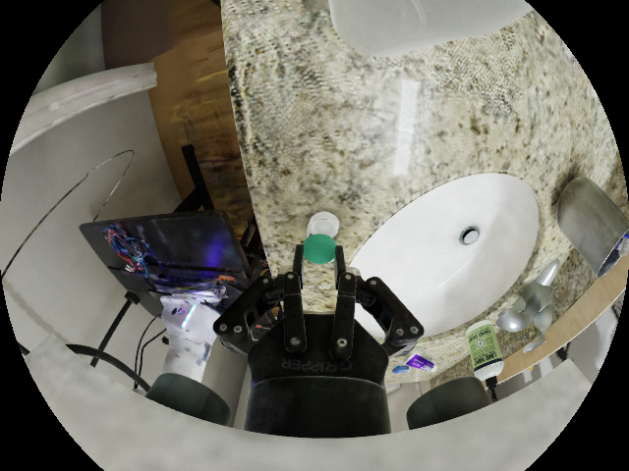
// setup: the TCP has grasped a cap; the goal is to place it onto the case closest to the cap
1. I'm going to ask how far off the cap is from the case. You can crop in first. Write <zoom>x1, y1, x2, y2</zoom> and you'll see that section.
<zoom>260, 180, 360, 280</zoom>
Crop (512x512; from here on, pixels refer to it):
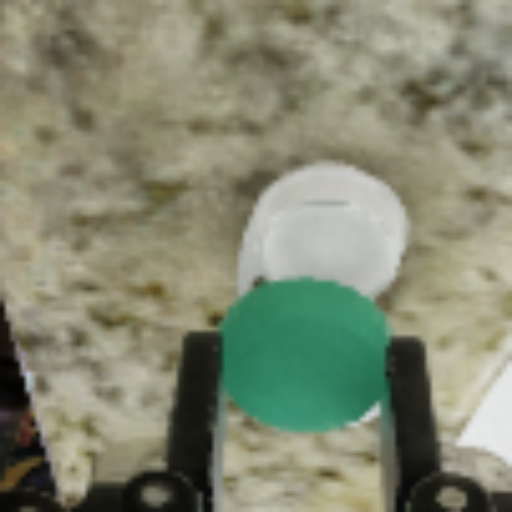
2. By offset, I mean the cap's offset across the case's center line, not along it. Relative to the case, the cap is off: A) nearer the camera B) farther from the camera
B
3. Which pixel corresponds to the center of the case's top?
(327, 256)
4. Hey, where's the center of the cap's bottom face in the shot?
(306, 343)
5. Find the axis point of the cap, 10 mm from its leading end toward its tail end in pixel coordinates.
(303, 382)
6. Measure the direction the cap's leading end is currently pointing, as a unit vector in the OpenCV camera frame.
[0.08, -0.64, 0.76]
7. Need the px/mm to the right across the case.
5.4
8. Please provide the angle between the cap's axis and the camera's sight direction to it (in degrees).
43
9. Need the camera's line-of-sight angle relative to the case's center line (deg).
40
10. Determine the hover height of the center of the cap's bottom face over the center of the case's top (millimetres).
16.7
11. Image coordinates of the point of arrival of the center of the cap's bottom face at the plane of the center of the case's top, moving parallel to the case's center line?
(314, 283)
